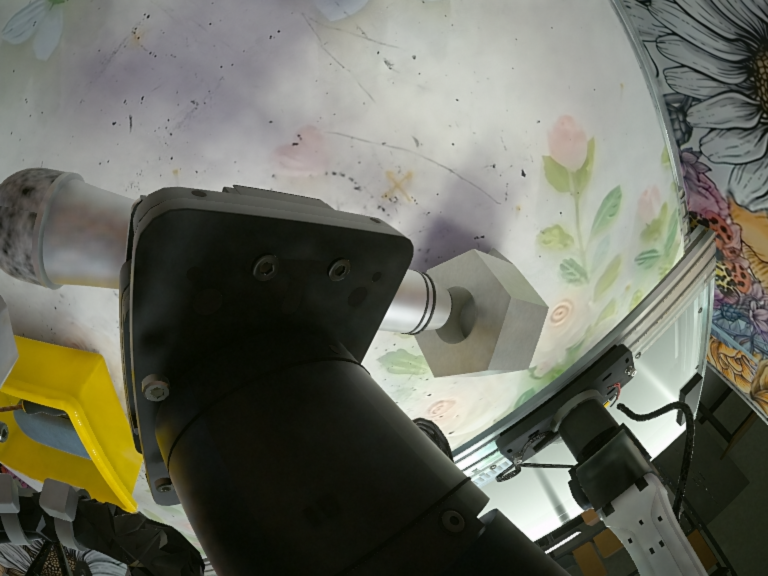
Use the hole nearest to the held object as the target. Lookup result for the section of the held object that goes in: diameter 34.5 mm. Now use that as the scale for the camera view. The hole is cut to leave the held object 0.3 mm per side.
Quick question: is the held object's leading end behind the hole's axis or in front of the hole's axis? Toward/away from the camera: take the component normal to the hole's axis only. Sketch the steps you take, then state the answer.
Leading end at (438, 307), hole at (453, 314)
Gap along the axis ≈ 15.5 mm
Pushed straight in, it lands at (457, 311)
Its miss has a component of 2.7 px toward the viewer
Scale that way ≈ 1.21 px/mm
Offset = 2.7 / 1.21 = 2.2 mm
So: in front

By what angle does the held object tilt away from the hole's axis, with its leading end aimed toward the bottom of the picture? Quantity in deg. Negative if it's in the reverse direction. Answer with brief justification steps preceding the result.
Leading end at (438, 307)
50 mm back along its center line: (360, 292)
If it were straight, that would be at (364, 294)
The difference has a component of 1.2 px toward the top of the picture
At about 2.06 px/mm, that's 1.2 / 2.06 = 0.6 mm
Its rear end leans asin(0.6 / 50) = 1° that way, so its leading end points toward the bottom of the picture
So: 1

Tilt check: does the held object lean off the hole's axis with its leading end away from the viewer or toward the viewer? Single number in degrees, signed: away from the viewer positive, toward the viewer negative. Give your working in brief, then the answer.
Leading end at (438, 307)
50 mm back along its center line: (360, 292)
If it were straight, that would be at (364, 294)
The difference has a component of 5.2 px away from the viewer
At about 1.06 px/mm, that's 5.2 / 1.06 = 4.9 mm
Its rear end leans asin(4.9 / 50) = 6° that way, so its leading end points toward the viewer
So: -6
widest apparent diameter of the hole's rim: 58 px
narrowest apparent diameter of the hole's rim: 42 px
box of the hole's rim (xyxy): [433, 286, 476, 344]
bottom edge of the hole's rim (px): (448, 343)
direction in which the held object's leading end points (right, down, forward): [0.86, 0.18, 0.48]
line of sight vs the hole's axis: 43°
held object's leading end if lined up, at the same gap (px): (435, 311)
